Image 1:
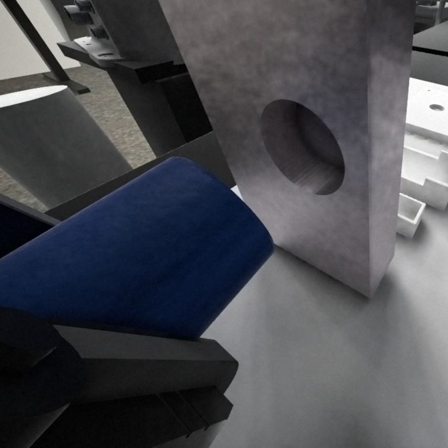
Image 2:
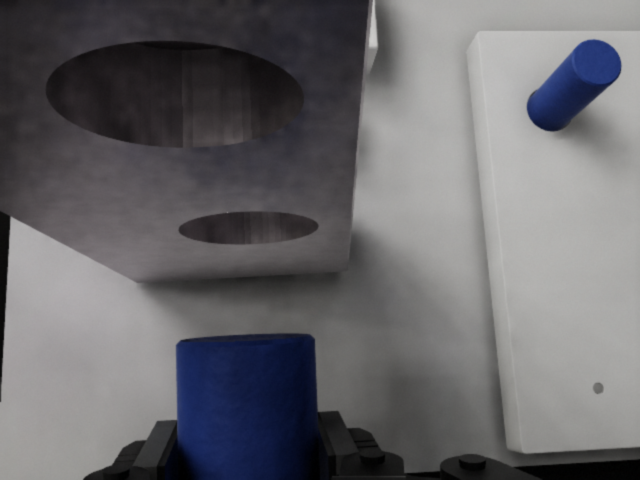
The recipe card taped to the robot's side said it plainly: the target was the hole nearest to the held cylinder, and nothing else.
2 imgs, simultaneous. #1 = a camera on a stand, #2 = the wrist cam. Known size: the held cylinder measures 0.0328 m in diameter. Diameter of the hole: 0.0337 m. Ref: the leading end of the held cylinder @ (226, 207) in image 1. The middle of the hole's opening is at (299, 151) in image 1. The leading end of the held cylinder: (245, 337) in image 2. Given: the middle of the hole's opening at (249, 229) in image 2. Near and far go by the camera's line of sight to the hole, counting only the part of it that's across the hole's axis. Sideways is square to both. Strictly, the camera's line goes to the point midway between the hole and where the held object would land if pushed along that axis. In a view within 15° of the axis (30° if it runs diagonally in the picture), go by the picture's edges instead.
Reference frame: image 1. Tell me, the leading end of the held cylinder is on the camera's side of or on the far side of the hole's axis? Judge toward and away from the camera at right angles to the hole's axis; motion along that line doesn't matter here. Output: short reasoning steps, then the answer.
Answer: Image 1: leading end at (226, 207), hole at (299, 151)
Image 2: leading end at (245, 337), hole at (249, 229)
Let g be the gap along the axis, d the offset away from image 1's camera, and s the offset downward in image 1
s ≈ 0.8 mm
In image 1 it looks 22.7 mm out along the axis: 0.81 g + 0.58 d = 22.7
In image 2 it looks -1.6 mm across the axis (right is positive): -0.7 d + 0.72 s = -1.6
Solving: g = 25.8 mm, d = 3.1 mm
Final answer: Far side
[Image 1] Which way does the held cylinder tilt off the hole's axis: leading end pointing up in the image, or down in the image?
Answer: Up
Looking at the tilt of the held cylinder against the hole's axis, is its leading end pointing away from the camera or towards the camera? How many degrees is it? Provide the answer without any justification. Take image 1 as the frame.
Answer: Towards, 5°
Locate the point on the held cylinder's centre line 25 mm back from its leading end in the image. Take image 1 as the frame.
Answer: (112, 303)
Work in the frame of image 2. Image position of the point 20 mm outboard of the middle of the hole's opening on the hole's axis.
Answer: (251, 311)
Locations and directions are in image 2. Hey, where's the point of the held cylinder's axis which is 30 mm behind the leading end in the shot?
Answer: (249, 466)
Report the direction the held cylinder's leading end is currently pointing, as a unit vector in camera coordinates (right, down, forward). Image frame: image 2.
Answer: [-0.04, -1.00, 0.09]
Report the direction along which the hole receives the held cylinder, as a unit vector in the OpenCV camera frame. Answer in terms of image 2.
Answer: [-0.05, -0.98, 0.22]
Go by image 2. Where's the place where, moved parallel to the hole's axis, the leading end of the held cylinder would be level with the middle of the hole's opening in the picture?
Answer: (242, 232)
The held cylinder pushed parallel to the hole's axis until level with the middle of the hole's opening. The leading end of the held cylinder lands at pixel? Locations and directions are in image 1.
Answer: (296, 157)
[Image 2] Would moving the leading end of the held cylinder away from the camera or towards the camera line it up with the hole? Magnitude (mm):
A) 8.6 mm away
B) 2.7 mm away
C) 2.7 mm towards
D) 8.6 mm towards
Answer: C
